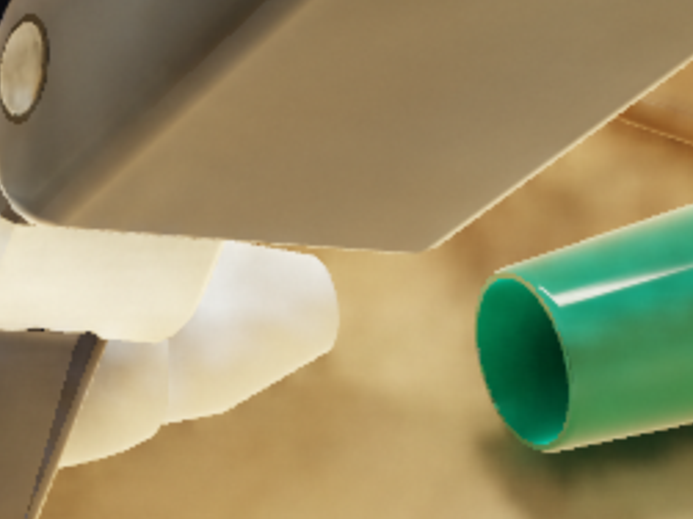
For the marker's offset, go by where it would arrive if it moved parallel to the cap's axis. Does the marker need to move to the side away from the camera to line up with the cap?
Yes

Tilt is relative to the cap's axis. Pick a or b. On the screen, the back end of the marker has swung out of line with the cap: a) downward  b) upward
b

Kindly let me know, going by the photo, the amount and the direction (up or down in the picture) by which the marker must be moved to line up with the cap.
Down, 9.0 mm

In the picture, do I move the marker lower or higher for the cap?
Move it lower in the picture.

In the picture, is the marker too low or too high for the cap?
It's too high in the picture.
